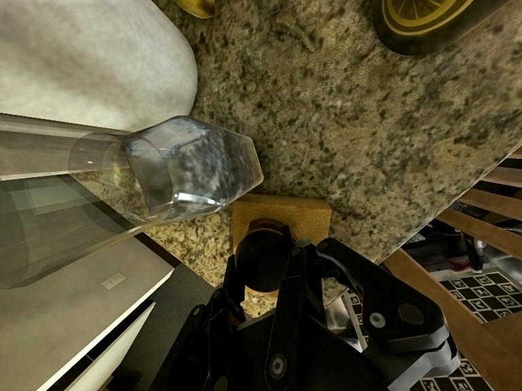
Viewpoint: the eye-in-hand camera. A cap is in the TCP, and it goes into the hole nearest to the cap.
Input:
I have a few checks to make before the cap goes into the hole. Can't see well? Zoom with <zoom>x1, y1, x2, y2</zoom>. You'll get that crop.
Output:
<zoom>200, 190, 310, 300</zoom>
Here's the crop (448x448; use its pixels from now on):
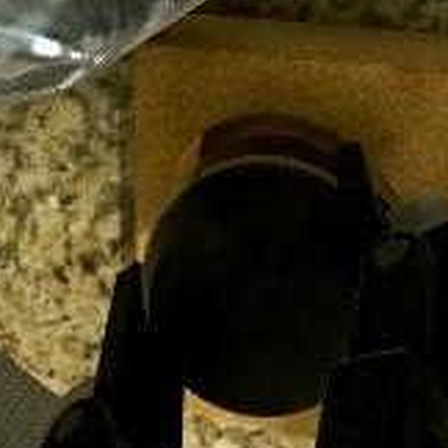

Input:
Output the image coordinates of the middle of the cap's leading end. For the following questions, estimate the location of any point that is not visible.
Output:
(270, 223)

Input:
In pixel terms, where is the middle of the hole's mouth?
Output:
(273, 214)

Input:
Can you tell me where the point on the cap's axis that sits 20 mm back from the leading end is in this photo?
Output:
(265, 263)

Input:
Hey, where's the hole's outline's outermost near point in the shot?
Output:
(310, 121)

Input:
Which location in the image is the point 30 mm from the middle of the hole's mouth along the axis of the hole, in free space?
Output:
(246, 282)

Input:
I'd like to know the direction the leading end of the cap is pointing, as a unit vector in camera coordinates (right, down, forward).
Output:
[0.08, -0.16, 0.98]

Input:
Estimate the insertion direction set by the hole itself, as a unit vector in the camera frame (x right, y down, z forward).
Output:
[0.23, -0.23, 0.95]

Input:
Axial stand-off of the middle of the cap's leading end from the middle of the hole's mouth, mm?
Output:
4.1 mm

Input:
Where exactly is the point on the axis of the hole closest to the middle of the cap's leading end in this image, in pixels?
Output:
(270, 222)

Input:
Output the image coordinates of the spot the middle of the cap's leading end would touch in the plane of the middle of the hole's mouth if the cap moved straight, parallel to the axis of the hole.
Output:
(273, 215)

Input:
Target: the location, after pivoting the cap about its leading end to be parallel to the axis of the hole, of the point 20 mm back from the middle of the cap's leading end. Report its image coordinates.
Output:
(252, 268)

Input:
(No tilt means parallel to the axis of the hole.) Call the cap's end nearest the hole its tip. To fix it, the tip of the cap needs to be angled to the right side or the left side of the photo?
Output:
It needs to be angled to the right side.

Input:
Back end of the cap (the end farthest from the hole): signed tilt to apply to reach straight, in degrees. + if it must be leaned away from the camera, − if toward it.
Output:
7°

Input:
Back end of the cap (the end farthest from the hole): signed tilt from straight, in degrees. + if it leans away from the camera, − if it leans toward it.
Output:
-7°

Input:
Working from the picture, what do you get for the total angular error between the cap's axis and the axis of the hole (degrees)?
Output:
10
